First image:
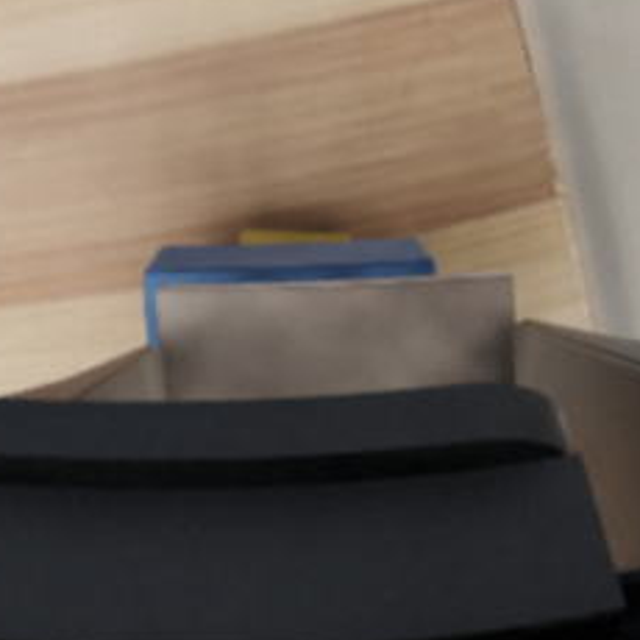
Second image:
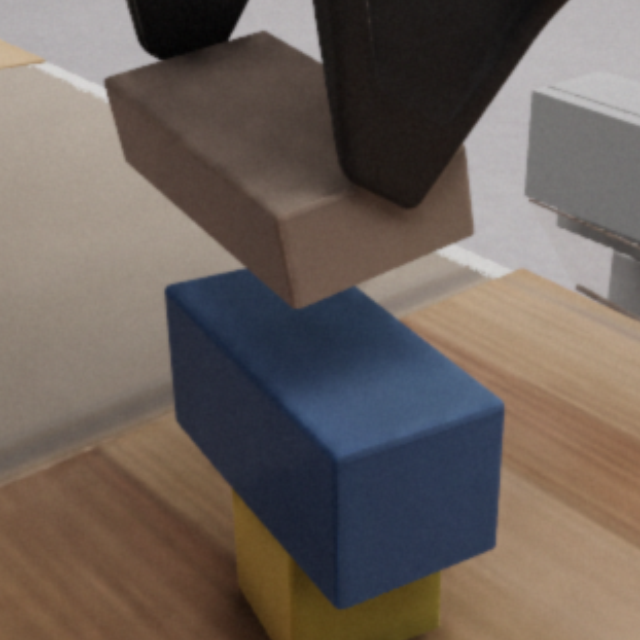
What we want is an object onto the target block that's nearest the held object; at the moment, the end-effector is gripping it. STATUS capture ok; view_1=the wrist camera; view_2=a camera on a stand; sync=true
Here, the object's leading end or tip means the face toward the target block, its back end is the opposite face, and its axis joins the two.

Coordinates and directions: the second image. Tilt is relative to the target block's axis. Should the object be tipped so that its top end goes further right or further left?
right

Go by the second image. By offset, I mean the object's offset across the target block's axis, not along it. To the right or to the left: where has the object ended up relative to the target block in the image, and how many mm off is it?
To the left, 4.8 mm

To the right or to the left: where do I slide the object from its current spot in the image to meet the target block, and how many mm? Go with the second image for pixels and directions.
To the right, 4.8 mm

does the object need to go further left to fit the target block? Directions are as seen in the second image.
no

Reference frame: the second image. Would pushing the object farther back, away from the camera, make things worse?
Yes

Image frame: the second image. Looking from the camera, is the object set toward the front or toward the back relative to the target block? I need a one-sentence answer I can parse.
It is set toward the back.

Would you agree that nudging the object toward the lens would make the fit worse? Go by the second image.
No

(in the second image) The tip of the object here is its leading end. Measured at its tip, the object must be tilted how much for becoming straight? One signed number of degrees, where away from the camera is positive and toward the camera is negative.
-5°
